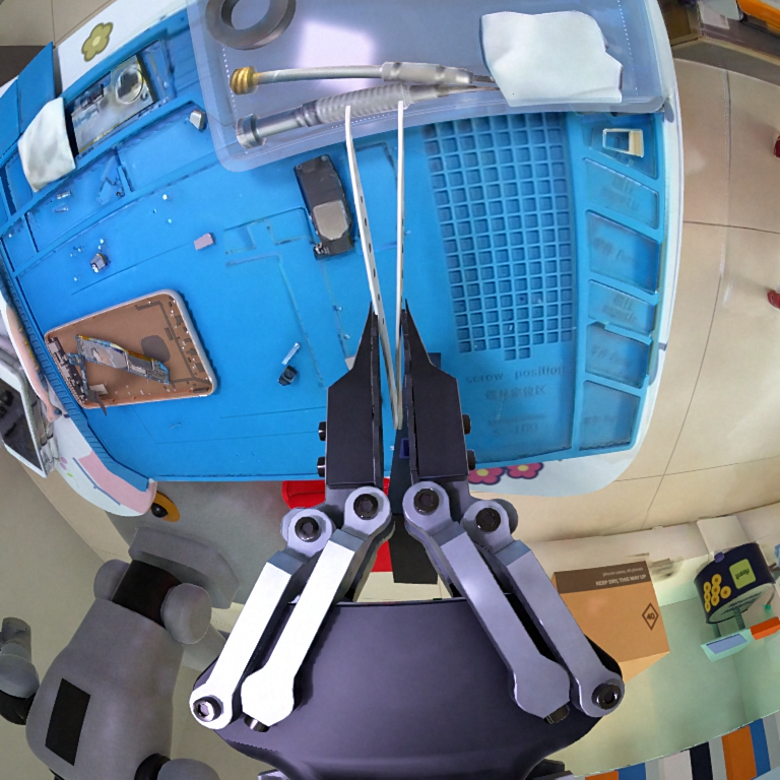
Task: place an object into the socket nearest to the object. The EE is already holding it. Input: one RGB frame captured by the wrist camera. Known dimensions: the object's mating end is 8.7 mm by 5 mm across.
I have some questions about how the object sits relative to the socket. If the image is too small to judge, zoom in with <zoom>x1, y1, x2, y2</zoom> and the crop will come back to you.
<zoom>340, 350, 470, 480</zoom>
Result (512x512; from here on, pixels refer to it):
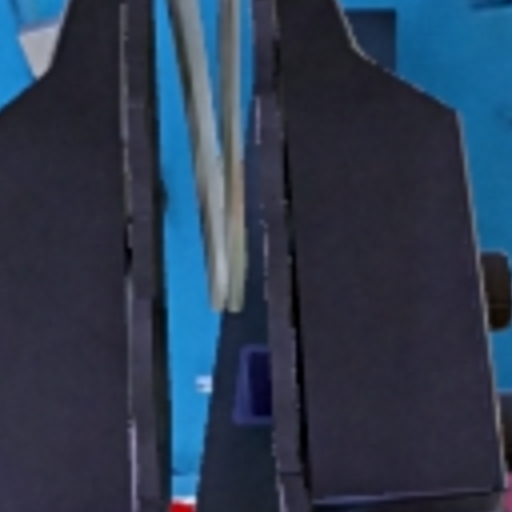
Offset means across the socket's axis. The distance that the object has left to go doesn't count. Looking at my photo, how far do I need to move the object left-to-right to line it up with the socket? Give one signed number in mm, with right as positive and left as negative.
+3.6 mm
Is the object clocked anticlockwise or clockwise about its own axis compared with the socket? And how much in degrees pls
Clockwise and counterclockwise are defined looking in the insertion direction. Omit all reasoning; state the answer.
1° anticlockwise
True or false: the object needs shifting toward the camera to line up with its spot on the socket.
True
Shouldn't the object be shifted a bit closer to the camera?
Yes
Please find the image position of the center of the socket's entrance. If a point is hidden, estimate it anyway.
[272, 384]
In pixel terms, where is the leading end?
[228, 287]
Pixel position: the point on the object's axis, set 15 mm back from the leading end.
[218, 157]
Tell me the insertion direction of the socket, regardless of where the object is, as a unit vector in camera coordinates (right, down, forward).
[0.07, 0.82, 0.57]
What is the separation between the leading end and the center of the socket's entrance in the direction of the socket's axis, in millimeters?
11.7
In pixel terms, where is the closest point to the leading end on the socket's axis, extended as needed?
[267, 294]
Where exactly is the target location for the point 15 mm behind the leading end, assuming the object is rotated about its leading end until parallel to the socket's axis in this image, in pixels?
[219, 159]
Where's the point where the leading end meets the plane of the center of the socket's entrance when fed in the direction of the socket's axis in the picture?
[235, 376]
